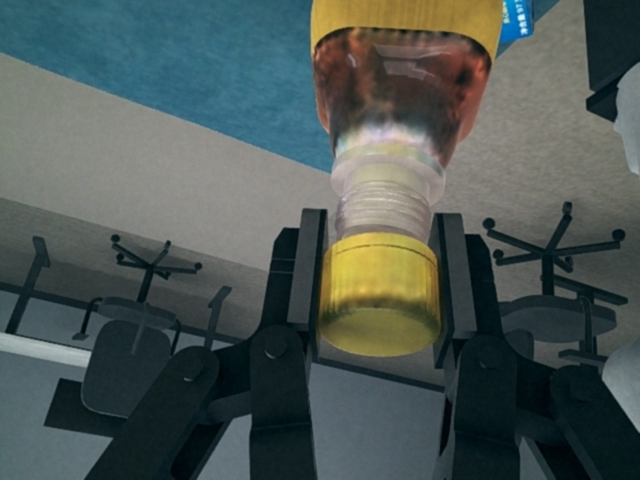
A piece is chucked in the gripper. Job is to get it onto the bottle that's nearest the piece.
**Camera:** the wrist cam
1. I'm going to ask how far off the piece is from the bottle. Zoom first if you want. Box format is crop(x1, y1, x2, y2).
crop(280, 180, 450, 350)
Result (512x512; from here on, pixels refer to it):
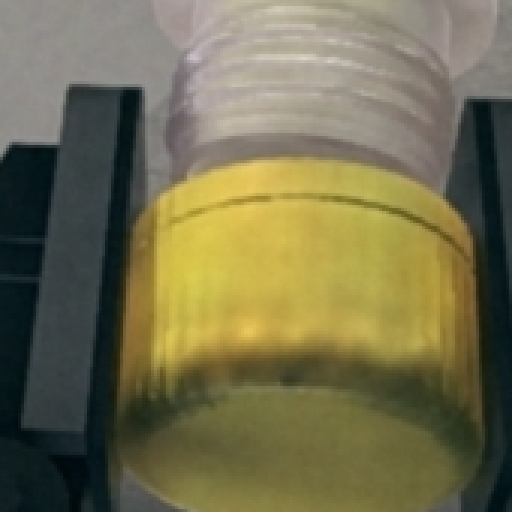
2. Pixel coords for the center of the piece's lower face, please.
(298, 249)
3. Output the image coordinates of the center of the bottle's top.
(301, 193)
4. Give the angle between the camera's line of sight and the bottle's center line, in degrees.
66
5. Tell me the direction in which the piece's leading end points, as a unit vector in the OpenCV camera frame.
[0.07, -0.83, 0.55]
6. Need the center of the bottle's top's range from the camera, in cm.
15.0 cm
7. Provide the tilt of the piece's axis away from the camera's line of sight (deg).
59
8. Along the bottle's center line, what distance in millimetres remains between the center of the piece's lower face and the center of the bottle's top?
6.4 mm
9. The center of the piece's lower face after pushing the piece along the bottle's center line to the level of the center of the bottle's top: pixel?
(305, 185)
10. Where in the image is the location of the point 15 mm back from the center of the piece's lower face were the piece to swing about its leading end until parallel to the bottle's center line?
(280, 408)
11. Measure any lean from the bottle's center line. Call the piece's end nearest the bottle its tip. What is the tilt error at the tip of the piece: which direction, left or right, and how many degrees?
Left, 5°
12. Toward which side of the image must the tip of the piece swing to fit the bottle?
Right
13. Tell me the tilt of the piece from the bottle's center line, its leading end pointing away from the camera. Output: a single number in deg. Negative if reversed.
9
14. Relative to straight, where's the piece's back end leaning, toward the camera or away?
It's leaning toward the camera.
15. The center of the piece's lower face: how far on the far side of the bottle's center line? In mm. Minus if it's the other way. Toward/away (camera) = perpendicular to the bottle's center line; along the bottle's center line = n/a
-1.8
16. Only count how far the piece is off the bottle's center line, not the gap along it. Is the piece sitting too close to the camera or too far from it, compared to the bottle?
Too close
